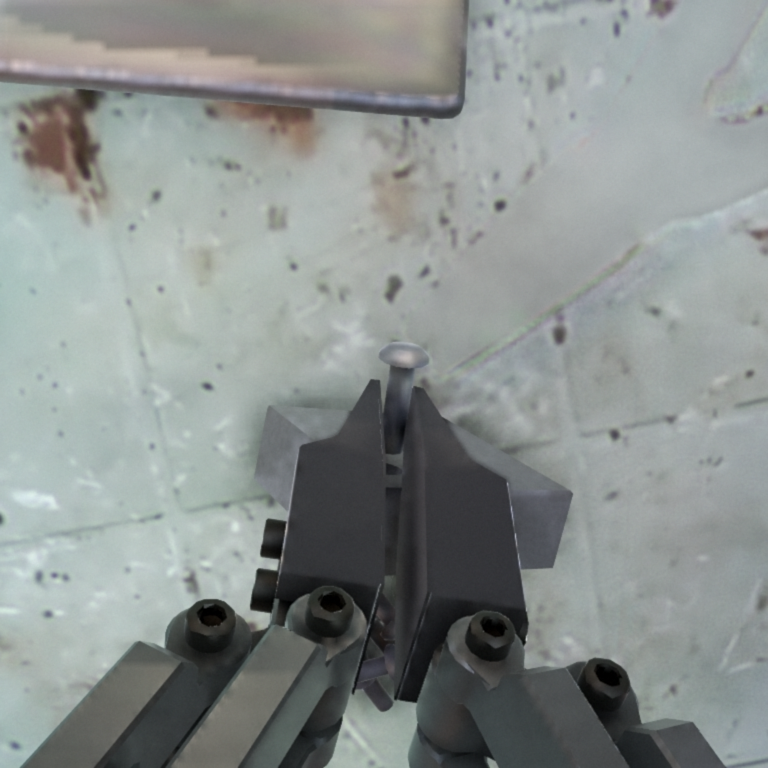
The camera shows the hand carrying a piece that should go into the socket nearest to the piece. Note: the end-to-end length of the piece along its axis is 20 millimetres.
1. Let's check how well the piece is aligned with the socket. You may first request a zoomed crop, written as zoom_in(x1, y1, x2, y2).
zoom_in(310, 310, 530, 530)
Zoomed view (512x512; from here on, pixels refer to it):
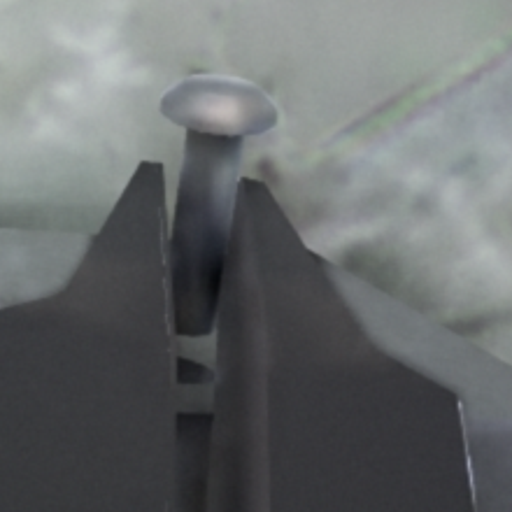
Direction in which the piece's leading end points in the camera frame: [-0.13, 0.93, 0.35]

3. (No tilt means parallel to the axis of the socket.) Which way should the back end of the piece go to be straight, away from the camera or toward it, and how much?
Away from the camera, 9 degrees.

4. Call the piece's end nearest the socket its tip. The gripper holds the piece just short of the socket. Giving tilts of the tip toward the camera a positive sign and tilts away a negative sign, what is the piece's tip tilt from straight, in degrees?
-9°
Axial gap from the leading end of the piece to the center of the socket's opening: 2.2 mm
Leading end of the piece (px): [187, 325]
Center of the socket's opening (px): [171, 368]
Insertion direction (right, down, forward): [-0.21, 0.96, 0.20]
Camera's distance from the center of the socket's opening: 16.1 cm
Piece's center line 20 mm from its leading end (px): [223, 86]

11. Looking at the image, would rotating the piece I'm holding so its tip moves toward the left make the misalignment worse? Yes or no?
No

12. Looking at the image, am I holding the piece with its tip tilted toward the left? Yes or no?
No

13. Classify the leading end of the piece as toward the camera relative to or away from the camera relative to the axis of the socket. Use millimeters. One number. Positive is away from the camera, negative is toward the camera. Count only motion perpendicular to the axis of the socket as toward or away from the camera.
5.2

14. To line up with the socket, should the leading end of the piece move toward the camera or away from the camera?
Toward
